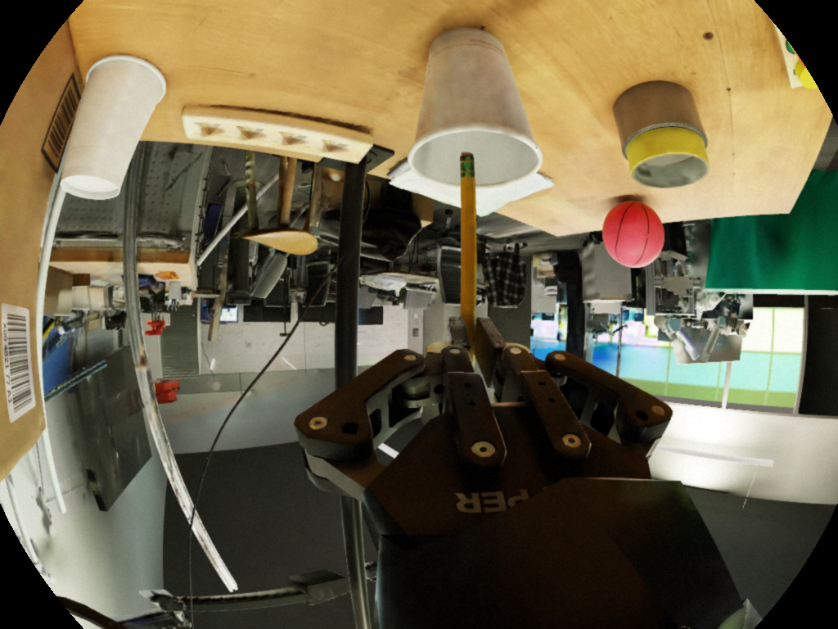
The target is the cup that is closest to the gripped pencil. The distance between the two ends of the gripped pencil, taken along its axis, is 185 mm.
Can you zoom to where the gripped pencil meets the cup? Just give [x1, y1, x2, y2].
[380, 0, 670, 290]
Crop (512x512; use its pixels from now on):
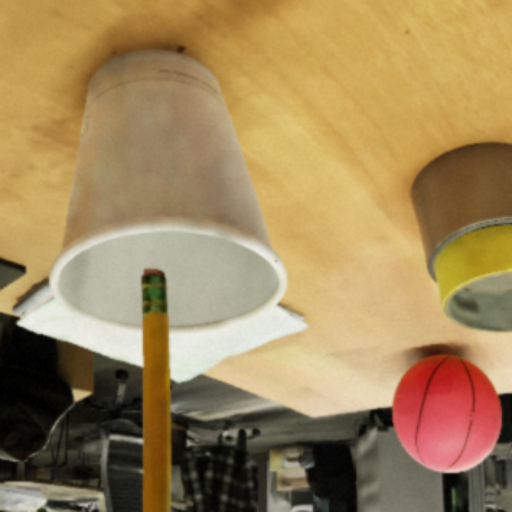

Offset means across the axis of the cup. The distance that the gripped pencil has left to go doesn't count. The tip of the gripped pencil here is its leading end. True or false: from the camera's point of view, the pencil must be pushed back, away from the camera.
True

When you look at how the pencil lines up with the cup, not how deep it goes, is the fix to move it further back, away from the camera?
Yes

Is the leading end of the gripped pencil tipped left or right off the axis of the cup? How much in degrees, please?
0 degrees
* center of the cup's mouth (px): (168, 290)
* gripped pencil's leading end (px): (153, 269)

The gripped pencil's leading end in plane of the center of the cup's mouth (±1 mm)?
yes
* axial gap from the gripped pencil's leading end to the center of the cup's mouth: 0.1 mm
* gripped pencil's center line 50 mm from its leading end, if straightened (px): (156, 405)
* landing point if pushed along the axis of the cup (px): (153, 269)
